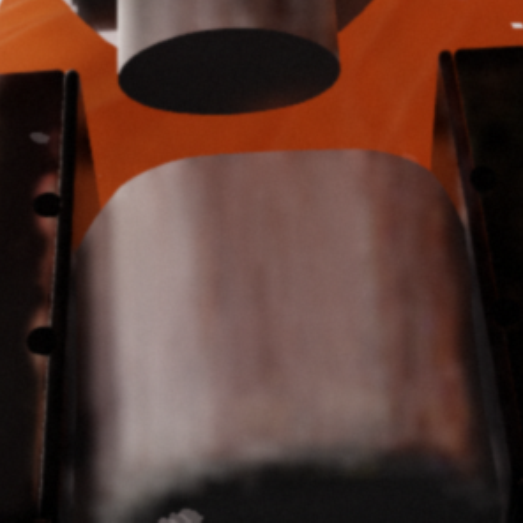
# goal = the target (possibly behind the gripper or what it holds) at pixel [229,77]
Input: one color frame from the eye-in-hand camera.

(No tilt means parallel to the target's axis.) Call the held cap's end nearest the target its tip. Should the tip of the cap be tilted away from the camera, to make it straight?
No
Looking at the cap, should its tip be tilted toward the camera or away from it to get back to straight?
toward
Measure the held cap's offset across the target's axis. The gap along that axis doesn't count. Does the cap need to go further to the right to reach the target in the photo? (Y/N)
N
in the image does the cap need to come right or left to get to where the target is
left
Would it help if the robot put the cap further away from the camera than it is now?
No
